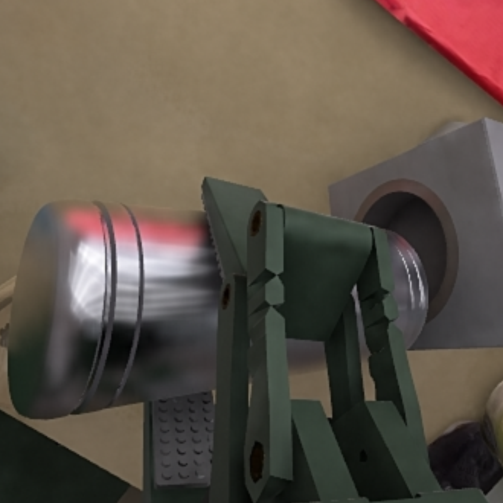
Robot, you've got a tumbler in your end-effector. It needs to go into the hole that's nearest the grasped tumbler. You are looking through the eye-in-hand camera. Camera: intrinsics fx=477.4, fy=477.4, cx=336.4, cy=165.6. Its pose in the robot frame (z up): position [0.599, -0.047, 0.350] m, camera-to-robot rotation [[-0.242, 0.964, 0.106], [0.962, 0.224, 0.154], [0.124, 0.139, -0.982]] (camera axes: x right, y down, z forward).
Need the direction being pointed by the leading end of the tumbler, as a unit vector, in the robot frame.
[0.03, 0.85, -0.53]
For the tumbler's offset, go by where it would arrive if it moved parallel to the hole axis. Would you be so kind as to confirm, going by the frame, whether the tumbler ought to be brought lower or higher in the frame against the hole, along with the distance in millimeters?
Higher, 20.1 mm
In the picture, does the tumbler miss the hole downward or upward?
It misses downward in the picture.
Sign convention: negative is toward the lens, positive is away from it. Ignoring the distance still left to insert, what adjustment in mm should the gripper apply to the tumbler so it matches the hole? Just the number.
5.0
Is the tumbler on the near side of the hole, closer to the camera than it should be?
Yes
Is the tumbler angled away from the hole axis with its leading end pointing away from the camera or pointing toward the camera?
Away
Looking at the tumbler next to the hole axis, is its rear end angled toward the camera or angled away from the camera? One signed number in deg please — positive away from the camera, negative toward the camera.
-2
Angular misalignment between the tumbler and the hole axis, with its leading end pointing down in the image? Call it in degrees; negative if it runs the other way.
1
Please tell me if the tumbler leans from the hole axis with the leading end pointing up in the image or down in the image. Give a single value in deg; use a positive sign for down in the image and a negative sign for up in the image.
1
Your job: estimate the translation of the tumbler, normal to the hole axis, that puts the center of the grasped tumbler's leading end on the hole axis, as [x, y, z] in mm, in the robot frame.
[-16.2, -6.5, -11.0]
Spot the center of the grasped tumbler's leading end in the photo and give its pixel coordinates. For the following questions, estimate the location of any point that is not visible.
(380, 291)
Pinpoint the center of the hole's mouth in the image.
(397, 252)
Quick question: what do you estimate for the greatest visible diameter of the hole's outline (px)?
125 px
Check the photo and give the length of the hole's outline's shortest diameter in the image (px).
91 px
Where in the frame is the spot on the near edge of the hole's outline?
(447, 248)
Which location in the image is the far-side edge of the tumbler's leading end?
(339, 291)
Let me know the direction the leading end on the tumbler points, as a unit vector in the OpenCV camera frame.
[0.74, 0.15, 0.66]
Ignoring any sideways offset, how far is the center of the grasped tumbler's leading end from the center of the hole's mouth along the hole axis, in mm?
19.2 mm
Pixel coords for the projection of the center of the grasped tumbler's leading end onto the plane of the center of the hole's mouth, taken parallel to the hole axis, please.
(406, 290)
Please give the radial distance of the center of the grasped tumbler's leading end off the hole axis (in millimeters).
20.7 mm
